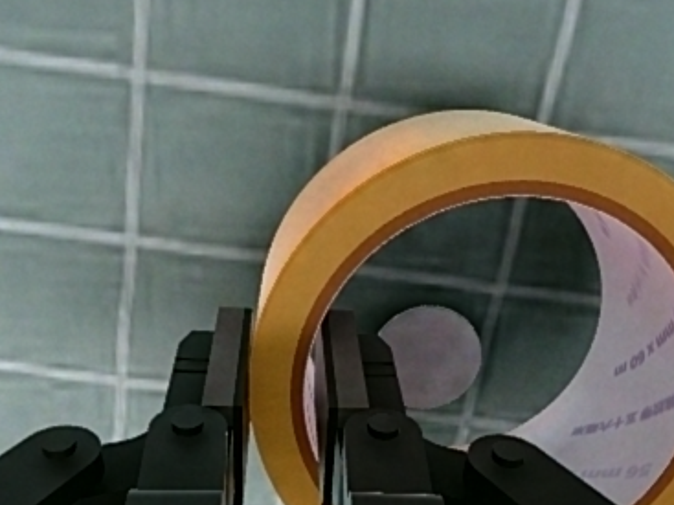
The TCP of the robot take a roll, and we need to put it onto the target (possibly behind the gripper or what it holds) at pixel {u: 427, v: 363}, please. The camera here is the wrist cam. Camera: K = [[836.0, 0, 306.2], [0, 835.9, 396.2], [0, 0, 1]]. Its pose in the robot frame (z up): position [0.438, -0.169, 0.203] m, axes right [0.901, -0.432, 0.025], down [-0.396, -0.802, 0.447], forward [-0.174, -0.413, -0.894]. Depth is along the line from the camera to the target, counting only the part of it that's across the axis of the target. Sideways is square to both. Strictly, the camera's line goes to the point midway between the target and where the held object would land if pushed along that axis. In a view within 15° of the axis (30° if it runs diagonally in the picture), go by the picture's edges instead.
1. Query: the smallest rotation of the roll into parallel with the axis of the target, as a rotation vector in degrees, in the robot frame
[4, -1, 0]

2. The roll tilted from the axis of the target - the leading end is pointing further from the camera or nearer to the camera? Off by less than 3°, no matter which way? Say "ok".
further

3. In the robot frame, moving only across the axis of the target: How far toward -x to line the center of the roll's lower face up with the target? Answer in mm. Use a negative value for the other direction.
11

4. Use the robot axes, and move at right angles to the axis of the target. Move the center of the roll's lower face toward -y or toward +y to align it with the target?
-y

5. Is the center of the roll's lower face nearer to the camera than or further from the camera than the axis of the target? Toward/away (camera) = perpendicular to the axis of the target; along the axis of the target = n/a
nearer

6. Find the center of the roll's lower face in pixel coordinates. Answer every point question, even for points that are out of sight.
[451, 311]

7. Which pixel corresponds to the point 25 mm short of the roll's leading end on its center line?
[471, 344]

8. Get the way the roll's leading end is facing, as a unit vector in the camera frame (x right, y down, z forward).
[-0.01, -0.38, 0.92]

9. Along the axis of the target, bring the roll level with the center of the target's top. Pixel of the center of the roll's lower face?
[449, 307]
